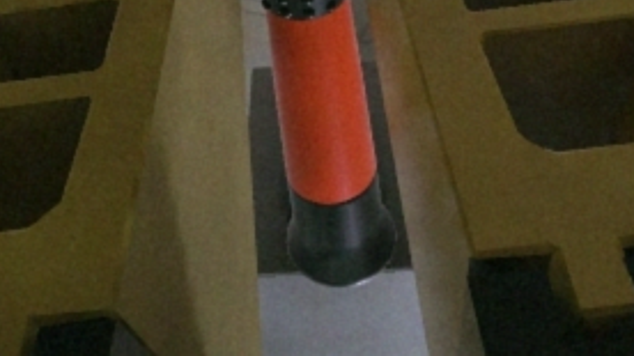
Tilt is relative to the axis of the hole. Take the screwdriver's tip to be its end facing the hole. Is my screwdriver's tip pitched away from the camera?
No.

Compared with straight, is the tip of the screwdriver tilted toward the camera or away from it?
The tip is tilted 6° toward the camera.

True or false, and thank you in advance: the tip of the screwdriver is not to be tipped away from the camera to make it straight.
False

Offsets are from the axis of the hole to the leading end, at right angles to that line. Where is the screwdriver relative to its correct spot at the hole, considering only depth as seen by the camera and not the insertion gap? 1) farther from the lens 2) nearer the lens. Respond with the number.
2

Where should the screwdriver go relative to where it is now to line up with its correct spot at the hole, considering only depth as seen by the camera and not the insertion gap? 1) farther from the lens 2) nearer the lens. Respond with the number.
1

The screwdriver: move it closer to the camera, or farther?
Farther
